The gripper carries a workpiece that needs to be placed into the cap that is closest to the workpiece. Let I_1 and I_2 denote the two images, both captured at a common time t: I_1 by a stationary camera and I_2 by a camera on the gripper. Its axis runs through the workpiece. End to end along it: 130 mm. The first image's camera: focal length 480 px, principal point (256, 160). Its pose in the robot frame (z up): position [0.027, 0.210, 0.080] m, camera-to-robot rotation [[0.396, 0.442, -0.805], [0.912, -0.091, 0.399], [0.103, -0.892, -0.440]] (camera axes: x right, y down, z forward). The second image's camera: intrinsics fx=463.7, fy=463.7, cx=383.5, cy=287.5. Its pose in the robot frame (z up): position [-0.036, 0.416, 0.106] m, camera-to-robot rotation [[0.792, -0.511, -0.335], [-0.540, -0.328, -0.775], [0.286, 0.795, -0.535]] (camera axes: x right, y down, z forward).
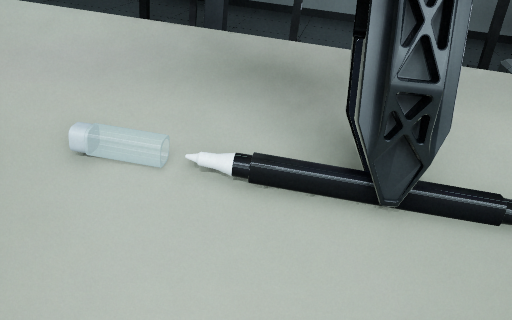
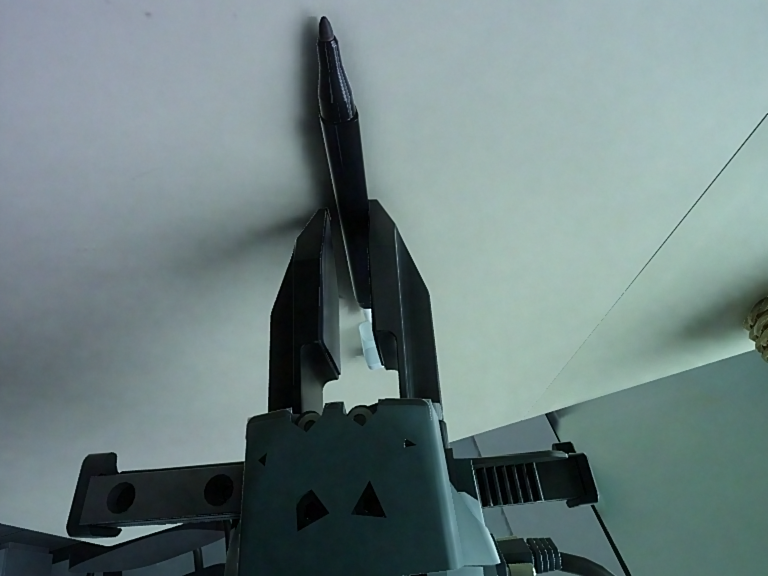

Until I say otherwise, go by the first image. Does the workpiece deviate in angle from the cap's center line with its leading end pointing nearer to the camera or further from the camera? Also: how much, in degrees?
Nearer, 1°
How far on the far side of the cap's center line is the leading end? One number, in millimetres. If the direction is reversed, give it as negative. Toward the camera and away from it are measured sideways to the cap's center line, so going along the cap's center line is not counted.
0
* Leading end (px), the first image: (184, 155)
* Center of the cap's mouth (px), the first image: (164, 151)
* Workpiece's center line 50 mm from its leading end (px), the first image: (328, 180)
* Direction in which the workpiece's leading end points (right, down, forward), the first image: [-0.98, -0.17, 0.07]
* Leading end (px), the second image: (370, 321)
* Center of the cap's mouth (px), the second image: (371, 330)
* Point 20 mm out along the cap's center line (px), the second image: (368, 307)
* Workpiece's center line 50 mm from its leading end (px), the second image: (359, 251)
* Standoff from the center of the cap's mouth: 7 mm
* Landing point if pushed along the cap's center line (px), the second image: (371, 329)
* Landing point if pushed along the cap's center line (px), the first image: (164, 152)
